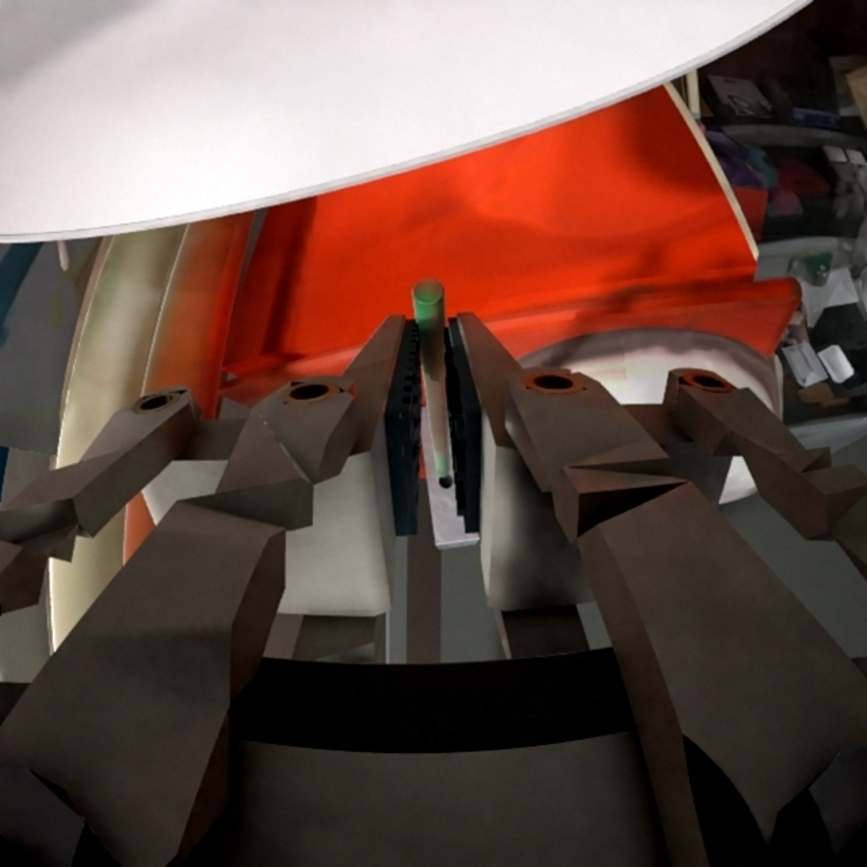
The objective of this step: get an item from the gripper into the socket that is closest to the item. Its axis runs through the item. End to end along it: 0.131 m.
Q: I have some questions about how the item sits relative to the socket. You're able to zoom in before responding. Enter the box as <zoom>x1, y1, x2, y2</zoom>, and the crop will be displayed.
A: <zoom>390, 400, 530, 540</zoom>
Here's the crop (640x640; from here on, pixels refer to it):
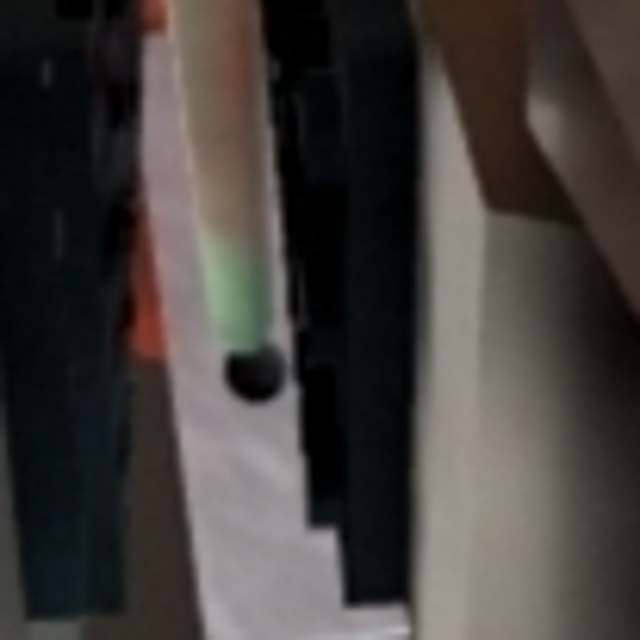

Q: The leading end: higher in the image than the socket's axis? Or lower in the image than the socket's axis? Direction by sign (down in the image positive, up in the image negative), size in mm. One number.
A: -0.4

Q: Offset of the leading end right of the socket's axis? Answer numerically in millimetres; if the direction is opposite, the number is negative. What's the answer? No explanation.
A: -1.0

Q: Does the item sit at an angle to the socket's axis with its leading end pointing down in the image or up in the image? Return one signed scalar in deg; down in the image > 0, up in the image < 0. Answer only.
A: 4

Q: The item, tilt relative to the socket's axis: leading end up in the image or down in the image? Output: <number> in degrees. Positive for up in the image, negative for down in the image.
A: -4
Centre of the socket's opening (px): (256,371)
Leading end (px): (241,320)
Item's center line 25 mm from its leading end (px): (235,245)
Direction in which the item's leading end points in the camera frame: [0.04, 0.35, 0.93]

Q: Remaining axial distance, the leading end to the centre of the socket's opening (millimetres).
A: Can't tell exactly from nearly end-on: roughly 20 to 45 mm. A look from the side would help.
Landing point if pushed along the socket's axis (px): (247,367)
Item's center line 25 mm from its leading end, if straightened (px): (234,261)
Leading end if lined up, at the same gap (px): (251,324)
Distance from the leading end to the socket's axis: 1.1 mm
